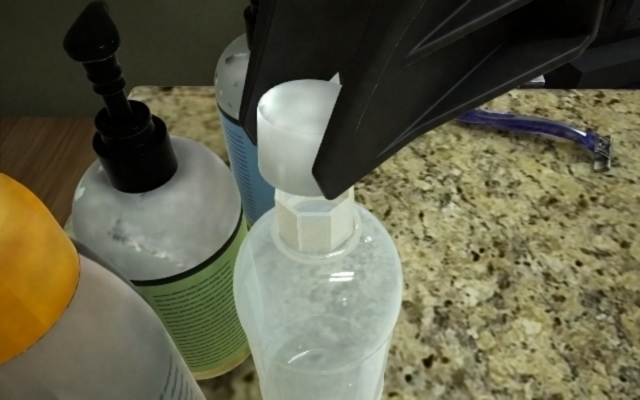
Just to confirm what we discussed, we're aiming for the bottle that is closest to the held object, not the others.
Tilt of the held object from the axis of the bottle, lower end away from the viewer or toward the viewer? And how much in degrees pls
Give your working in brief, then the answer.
Lower end at (310, 164)
10 mm back along its center line: (311, 133)
If it were straight, that would be at (309, 137)
The difference has a component of 3.5 px away from the viewer
At about 2.48 px/mm, that's 3.5 / 2.48 = 1.4 mm
Its tail end leans asin(1.4 / 10) = 8° that way, so its lower end points toward the viewer
Final answer: toward, 8°
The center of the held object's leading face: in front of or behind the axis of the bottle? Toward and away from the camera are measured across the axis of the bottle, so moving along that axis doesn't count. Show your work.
Lower end at (310, 164), bottle at (314, 186)
Gap along the axis ≈ 4.4 mm
Pushed straight on, it lands at (310, 175)
Its miss has a component of 10.9 px away from the viewer
Scale that way ≈ 2.54 px/mm
Offset = 10.9 / 2.54 = 4.3 mm
Final answer: behind
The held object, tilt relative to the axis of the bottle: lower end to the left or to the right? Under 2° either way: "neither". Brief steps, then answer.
Lower end at (310, 164)
10 mm back along its center line: (311, 133)
If it were straight, that would be at (309, 137)
The difference has a component of 2.6 px to the right
At about 3.78 px/mm, that's 2.6 / 3.78 = 0.7 mm
Its tail end leans asin(0.7 / 10) = 4° that way, so its lower end points to the left
Final answer: left
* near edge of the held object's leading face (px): (312, 197)
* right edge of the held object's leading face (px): (361, 165)
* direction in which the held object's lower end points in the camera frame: [-0.05, 0.77, 0.64]
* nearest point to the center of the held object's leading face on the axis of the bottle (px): (314, 175)
